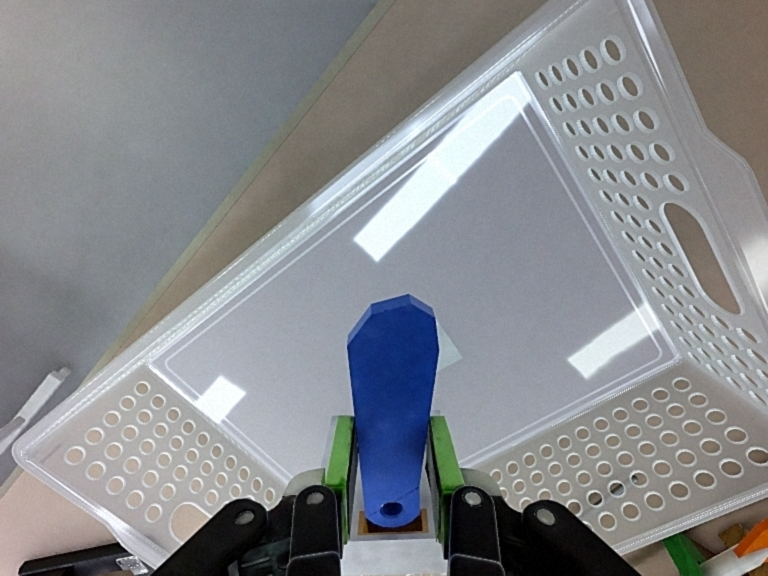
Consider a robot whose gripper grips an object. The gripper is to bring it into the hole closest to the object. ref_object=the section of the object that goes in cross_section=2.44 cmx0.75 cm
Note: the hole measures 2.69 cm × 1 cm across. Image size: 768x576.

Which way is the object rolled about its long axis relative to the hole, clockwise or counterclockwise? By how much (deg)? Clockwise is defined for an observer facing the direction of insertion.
Counterclockwise, 3.4°

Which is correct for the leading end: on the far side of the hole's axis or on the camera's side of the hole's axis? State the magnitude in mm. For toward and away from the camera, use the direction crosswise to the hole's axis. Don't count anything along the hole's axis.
Camera's side, 0.3 mm

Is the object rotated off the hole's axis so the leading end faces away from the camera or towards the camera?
Away

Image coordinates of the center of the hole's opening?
x=392, y=521

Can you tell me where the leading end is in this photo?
x=392, y=519

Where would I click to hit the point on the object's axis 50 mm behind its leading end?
x=392, y=439

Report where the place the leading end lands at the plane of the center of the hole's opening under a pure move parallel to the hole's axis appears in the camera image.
x=392, y=522
